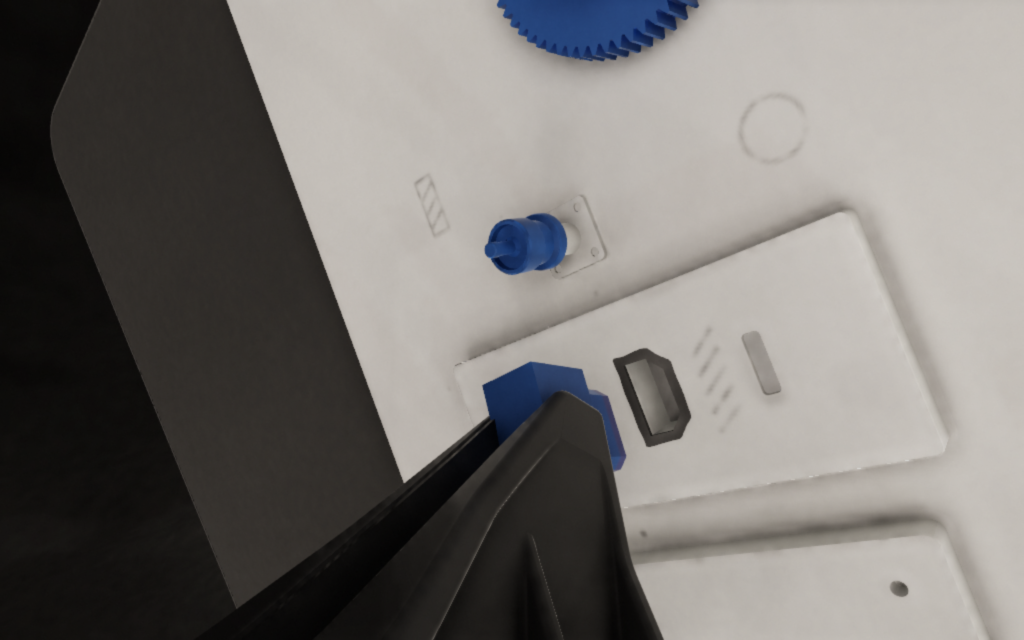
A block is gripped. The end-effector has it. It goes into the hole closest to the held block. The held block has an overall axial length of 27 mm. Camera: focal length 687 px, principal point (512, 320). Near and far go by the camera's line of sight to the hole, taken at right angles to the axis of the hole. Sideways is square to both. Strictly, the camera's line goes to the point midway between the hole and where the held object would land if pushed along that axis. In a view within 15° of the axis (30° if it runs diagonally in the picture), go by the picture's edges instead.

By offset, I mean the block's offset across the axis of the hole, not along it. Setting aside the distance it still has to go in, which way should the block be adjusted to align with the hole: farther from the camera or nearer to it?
Farther
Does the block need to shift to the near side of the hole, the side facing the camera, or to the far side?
far
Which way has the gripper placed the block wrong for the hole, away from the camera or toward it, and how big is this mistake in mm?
Toward the camera, 4.0 mm.
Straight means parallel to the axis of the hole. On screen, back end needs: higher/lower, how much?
Lower, 16°
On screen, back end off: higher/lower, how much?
Higher, 16°
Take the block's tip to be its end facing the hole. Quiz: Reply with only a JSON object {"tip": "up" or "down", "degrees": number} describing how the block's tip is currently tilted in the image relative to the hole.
{"tip": "down", "degrees": 16}
